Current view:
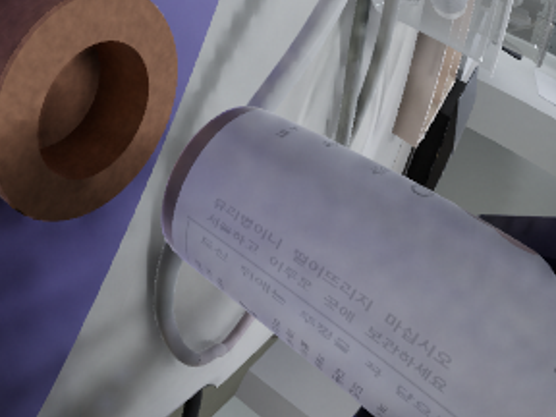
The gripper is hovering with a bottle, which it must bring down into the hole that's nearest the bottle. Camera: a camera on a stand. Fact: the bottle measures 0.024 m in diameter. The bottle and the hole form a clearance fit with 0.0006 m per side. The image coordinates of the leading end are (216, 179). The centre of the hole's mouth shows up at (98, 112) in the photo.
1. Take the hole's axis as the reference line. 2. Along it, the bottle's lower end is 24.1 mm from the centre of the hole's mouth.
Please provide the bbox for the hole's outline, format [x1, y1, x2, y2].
[38, 40, 149, 179]
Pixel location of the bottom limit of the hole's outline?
(63, 178)
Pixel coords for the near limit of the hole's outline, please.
(49, 87)
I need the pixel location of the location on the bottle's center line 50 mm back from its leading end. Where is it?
(526, 388)
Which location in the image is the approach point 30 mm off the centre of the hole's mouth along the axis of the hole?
(246, 195)
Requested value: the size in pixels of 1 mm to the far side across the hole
3.9
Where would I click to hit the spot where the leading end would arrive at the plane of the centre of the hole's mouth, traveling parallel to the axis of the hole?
(104, 117)
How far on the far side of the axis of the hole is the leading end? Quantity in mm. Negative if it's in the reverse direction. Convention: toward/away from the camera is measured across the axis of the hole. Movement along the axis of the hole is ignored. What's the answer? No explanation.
2.0
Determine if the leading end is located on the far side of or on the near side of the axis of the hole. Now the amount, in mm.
Far side, 2.0 mm
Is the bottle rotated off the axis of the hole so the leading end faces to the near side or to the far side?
Far side
